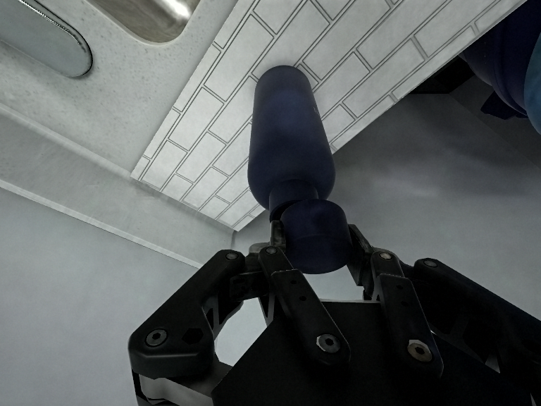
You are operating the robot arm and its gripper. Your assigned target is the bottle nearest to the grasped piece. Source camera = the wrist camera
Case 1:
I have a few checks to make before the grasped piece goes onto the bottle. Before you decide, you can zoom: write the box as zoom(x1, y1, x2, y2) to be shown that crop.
zoom(260, 150, 400, 290)
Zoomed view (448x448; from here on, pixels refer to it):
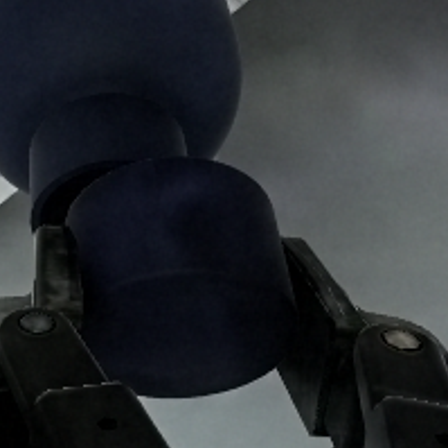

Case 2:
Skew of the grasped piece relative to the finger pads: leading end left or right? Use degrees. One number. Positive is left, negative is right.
0

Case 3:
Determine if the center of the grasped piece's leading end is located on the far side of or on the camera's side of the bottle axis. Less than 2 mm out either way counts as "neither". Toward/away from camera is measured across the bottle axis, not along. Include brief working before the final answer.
Leading end at (167, 226), bottle at (113, 220)
Gap along the axis ≈ 8.5 mm
Pushed straight on, it lands at (162, 196)
Its miss has a component of 17.6 px towards the camera
Scale that way ≈ 3.15 px/mm
Offset = 17.6 / 3.15 = 5.6 mm
Answer: Camera's side

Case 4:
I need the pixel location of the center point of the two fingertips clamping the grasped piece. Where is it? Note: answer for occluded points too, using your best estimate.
(164, 270)

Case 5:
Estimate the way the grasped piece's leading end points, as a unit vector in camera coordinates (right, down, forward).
[0.02, -0.72, 0.69]

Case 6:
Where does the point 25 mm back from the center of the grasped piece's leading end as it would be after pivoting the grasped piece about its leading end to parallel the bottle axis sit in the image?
(184, 329)

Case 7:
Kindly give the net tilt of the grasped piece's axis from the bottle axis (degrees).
2°
